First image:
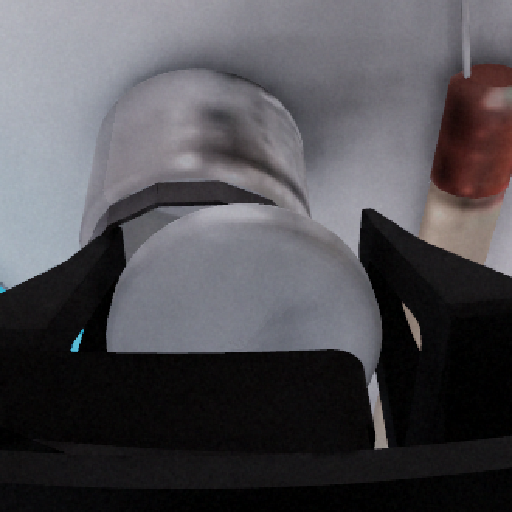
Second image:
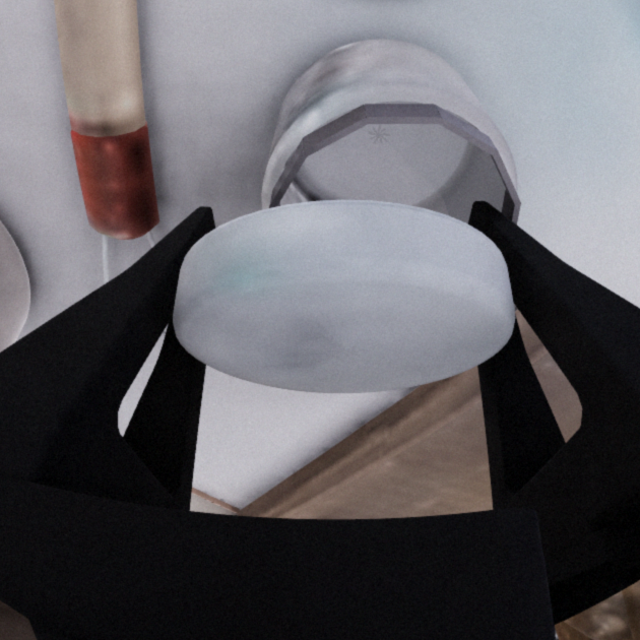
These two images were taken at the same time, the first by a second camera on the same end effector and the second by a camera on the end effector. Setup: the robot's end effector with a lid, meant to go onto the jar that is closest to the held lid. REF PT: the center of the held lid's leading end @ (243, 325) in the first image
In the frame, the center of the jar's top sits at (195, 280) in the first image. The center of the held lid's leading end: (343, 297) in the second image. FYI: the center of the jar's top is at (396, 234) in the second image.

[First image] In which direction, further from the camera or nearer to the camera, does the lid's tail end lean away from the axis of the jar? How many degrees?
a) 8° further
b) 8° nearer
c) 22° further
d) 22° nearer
d
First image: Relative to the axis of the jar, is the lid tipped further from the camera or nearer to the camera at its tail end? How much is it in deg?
Nearer, 22°
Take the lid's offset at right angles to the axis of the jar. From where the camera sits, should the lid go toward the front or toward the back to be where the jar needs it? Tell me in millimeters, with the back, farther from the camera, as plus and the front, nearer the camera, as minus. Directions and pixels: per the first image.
+3 mm
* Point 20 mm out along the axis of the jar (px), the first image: (194, 344)
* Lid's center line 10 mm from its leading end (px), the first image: (244, 347)
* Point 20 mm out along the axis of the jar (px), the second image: (407, 297)
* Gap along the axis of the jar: 17 mm
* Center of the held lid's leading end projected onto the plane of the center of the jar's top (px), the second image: (342, 243)
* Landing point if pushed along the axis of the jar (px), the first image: (242, 272)
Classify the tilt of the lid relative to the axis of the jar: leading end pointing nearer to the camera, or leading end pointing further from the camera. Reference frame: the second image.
Nearer
